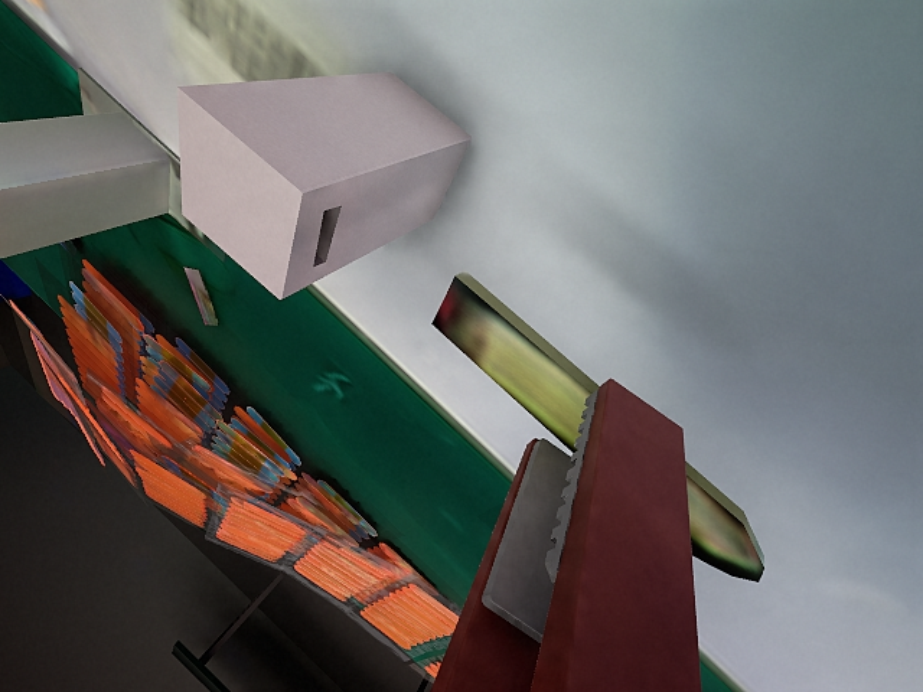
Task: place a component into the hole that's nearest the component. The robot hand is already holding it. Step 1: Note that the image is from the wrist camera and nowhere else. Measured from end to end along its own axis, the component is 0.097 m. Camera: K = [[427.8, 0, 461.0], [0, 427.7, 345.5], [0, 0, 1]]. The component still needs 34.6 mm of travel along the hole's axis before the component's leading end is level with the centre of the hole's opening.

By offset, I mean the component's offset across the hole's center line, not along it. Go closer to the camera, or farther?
Farther.
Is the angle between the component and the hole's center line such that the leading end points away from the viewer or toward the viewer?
away
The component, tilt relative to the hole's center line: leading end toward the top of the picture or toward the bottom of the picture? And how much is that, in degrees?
1 deg up
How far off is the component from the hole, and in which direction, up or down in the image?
8 mm up
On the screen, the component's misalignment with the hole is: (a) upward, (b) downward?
(a) upward
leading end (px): (444, 297)
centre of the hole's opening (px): (324, 238)
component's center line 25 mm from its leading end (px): (521, 365)
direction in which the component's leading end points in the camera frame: [-0.74, -0.66, 0.10]
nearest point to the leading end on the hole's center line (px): (425, 324)
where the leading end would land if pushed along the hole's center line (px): (341, 210)
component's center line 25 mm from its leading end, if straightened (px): (522, 363)
